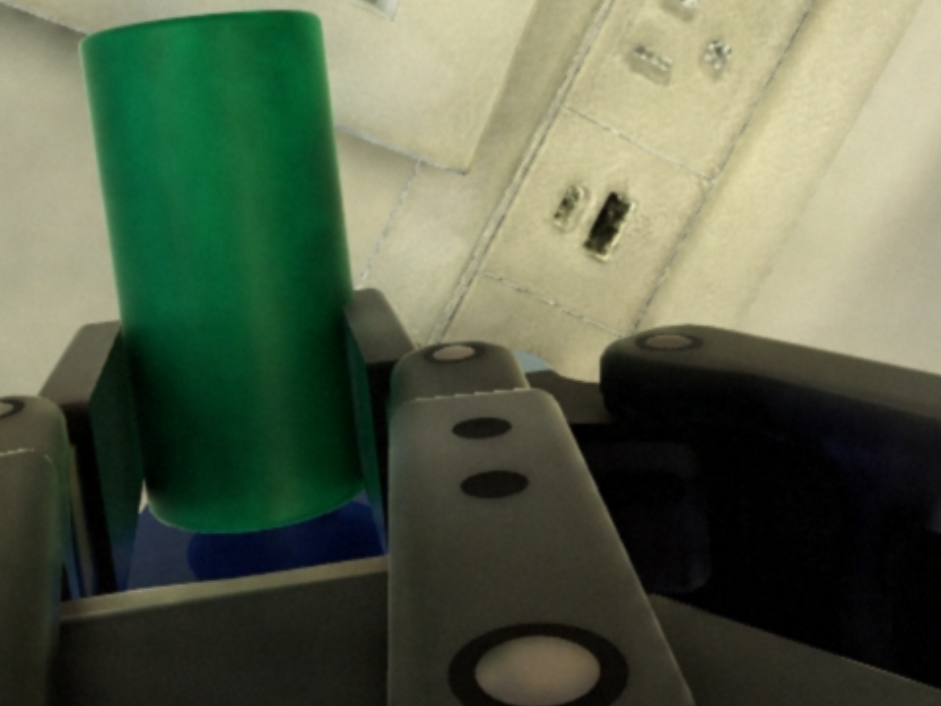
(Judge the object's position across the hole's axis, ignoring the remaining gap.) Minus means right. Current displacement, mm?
5.0 mm

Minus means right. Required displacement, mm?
-5.0 mm

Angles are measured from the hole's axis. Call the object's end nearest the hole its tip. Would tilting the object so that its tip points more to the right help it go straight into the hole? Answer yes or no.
no

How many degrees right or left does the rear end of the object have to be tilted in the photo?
7° right.

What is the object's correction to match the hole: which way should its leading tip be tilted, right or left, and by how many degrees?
Left, 7 degrees

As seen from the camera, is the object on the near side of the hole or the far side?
near

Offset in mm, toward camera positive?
5.6 mm

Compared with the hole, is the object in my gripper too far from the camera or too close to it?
It's too close to the camera.

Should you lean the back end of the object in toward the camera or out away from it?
toward
